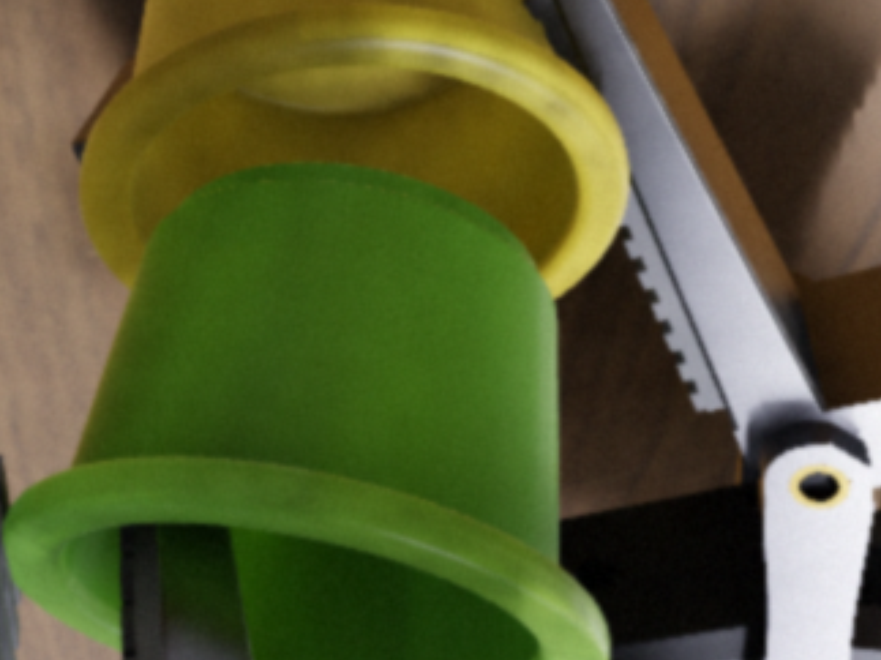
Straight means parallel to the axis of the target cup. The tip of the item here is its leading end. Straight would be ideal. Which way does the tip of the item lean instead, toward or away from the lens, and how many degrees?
Toward the lens, 2.9°
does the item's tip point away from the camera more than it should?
no
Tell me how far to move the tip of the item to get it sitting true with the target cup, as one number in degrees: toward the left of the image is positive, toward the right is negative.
11.3°
